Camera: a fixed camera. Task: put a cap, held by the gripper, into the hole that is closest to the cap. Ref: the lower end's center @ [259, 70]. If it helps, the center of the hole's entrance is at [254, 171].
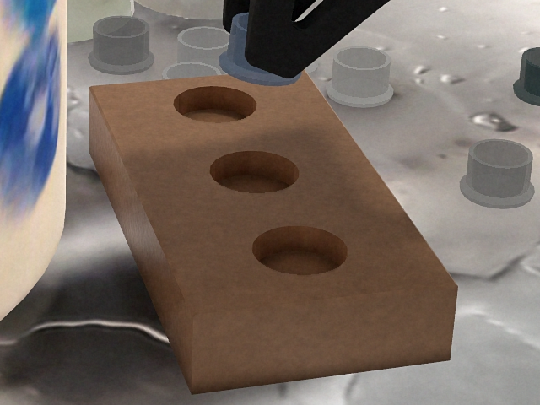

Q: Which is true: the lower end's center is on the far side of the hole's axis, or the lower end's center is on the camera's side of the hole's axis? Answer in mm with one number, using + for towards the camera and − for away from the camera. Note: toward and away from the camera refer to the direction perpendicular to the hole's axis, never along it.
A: -1.7
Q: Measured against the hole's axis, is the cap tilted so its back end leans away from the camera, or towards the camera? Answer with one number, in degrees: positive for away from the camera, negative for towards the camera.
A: 4
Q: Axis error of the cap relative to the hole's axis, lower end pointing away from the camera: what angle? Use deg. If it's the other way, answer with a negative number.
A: -4
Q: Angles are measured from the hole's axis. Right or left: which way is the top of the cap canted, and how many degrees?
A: Right, 7 degrees
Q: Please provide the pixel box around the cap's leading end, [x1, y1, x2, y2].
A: [218, 53, 300, 86]
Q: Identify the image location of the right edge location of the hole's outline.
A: [299, 173]
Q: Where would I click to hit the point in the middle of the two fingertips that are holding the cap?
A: [255, 54]
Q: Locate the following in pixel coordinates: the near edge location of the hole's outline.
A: [253, 193]
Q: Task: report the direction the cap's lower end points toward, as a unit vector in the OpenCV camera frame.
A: [-0.17, 0.89, 0.42]
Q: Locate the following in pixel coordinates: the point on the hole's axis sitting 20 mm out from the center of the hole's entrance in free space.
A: [257, 107]
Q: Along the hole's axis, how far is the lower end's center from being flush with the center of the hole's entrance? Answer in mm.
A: 30.3 mm
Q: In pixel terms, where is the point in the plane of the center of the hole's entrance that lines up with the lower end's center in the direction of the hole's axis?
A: [255, 168]
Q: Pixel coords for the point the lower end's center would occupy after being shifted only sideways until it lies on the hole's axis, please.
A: [258, 72]
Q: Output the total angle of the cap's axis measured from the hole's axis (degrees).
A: 8
